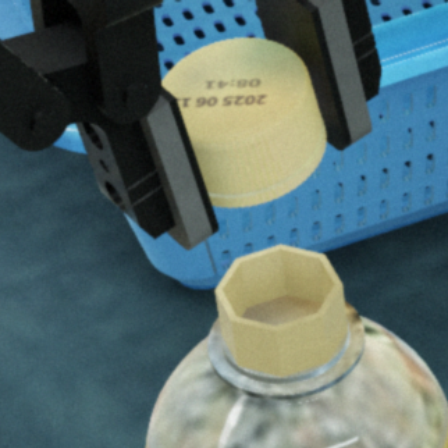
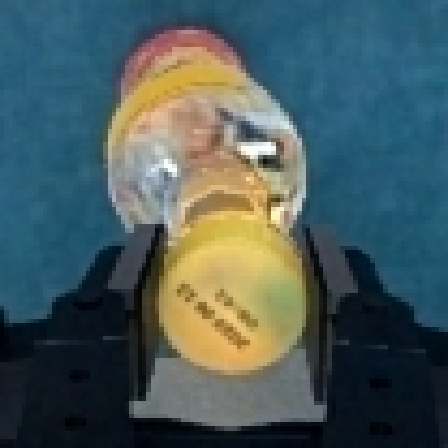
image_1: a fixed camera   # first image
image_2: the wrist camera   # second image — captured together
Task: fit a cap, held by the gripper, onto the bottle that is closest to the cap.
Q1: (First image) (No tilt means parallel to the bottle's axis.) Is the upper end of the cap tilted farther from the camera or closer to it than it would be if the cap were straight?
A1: closer
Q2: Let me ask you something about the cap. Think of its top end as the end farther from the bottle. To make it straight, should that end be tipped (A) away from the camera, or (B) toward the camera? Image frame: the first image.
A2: A
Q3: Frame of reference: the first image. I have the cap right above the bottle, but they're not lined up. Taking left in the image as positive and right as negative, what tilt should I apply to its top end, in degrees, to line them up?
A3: -6°
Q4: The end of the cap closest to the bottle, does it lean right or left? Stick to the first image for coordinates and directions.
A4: It leans right.
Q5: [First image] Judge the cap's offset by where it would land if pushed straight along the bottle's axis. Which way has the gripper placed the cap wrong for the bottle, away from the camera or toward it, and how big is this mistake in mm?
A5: Away from the camera, 2.0 mm.
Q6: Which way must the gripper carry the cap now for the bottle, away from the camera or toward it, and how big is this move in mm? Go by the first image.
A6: Toward the camera, 2.0 mm.
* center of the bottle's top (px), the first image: [278, 286]
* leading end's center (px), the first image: [248, 151]
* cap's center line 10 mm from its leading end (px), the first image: [237, 113]
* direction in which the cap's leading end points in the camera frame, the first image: [0.25, 0.67, 0.70]
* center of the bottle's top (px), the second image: [221, 229]
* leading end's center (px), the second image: [232, 274]
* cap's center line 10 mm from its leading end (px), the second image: [232, 295]
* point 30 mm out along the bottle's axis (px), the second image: [234, 277]
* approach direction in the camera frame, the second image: [-0.07, -0.30, 0.95]
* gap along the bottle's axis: 34.4 mm
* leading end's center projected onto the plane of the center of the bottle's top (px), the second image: [218, 219]
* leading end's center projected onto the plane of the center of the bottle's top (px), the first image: [267, 281]
